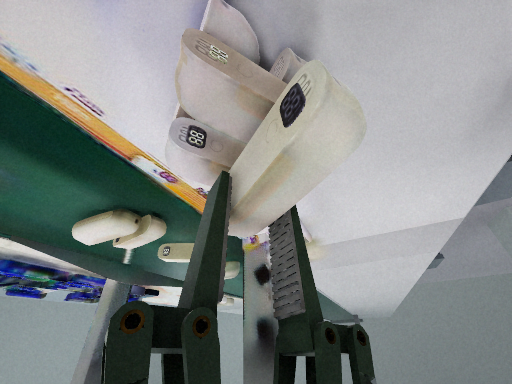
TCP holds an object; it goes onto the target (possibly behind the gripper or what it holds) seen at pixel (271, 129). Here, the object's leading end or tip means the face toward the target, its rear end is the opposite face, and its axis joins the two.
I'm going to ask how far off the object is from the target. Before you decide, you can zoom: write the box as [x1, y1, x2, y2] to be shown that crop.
[150, 0, 410, 260]
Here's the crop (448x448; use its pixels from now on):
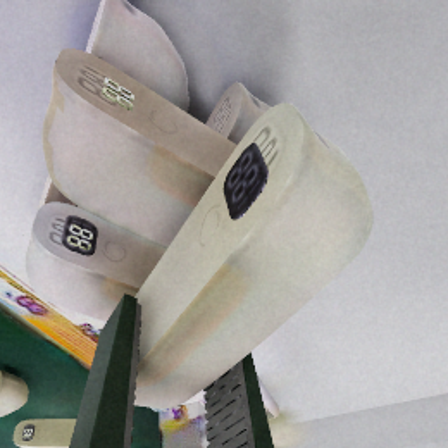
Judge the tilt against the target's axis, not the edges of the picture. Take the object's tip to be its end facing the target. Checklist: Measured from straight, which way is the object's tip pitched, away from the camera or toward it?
The tip is pitched 3.0° away from the camera.
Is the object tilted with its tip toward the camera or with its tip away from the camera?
It's tilted 3.0° with its tip away from the camera.
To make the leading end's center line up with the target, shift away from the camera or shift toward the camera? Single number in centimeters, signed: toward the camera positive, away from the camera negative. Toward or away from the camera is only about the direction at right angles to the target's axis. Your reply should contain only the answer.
1.2
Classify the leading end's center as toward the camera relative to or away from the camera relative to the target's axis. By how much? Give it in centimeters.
Away, 1.2 cm
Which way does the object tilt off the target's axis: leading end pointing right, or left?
Left
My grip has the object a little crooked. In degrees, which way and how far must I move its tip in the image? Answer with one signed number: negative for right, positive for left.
-2.0°
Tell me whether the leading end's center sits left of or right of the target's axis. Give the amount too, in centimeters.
Left, 0.5 cm
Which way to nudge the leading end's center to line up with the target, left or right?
Right
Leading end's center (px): (199, 266)
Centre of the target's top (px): (209, 222)
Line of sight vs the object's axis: 41.9°
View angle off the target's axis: 38.5°
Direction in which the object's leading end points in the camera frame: [-0.07, -0.78, 0.62]
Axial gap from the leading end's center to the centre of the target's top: 0.7 cm
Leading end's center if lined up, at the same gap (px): (211, 237)
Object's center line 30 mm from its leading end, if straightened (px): (206, 337)
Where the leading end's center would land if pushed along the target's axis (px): (198, 252)
